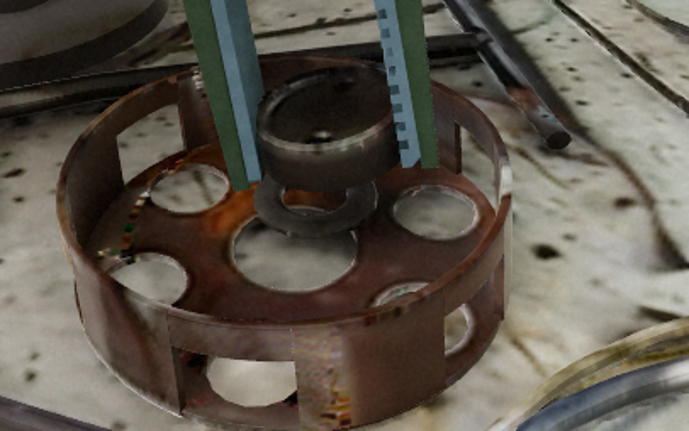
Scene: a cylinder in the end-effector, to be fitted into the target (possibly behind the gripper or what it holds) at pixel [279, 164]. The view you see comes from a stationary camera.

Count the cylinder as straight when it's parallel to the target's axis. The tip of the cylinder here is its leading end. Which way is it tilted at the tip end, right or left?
right
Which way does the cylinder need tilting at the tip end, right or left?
Left
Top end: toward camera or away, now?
away
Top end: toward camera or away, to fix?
toward
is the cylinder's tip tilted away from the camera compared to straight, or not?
no
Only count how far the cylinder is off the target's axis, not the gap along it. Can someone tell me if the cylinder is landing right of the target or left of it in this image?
It's landing right of it.
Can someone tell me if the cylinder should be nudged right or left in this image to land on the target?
It should be nudged left.
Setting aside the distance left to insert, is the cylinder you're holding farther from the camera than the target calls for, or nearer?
Farther
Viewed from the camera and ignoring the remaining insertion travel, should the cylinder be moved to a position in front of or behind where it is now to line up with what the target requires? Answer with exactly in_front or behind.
in_front
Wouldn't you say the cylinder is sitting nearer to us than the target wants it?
No
